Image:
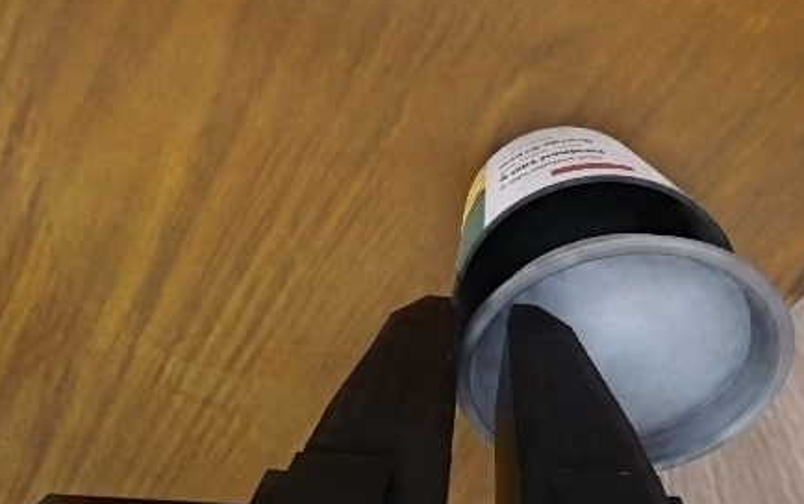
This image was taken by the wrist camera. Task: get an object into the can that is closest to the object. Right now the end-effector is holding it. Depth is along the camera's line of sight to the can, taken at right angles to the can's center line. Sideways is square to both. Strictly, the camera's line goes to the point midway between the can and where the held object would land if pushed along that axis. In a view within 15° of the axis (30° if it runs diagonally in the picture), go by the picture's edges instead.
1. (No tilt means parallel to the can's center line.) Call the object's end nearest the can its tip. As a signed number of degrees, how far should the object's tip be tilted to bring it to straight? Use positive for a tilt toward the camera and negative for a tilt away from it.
-7°
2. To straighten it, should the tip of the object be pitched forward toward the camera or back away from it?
The tip should be pitched back away from the camera.
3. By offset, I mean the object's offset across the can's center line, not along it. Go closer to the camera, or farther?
Closer.
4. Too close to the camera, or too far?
Too far.
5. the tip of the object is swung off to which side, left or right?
right
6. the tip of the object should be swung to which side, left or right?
left
